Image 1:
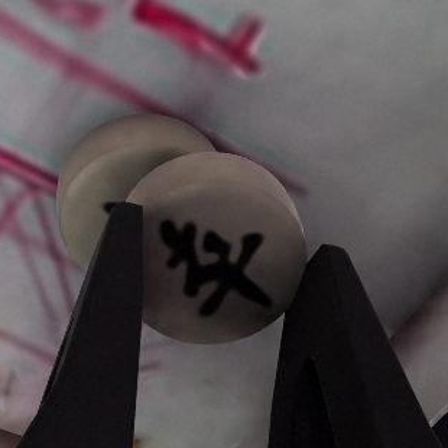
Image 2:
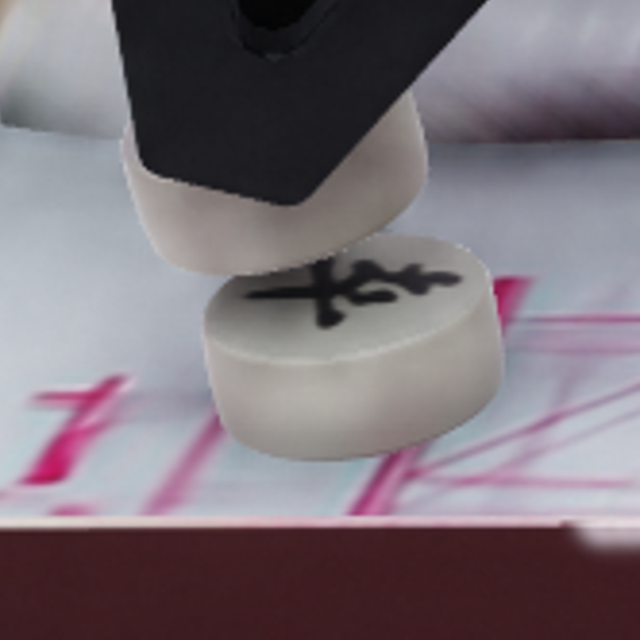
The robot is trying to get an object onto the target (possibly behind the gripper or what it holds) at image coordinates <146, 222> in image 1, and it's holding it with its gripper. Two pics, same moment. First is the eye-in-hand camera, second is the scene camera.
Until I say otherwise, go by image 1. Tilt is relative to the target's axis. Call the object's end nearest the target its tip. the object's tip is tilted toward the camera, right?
no
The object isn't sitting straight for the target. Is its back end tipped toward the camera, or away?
Toward
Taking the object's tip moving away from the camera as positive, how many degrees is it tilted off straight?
7°
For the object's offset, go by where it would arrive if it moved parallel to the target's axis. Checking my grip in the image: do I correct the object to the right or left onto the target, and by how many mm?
Left, 8 mm
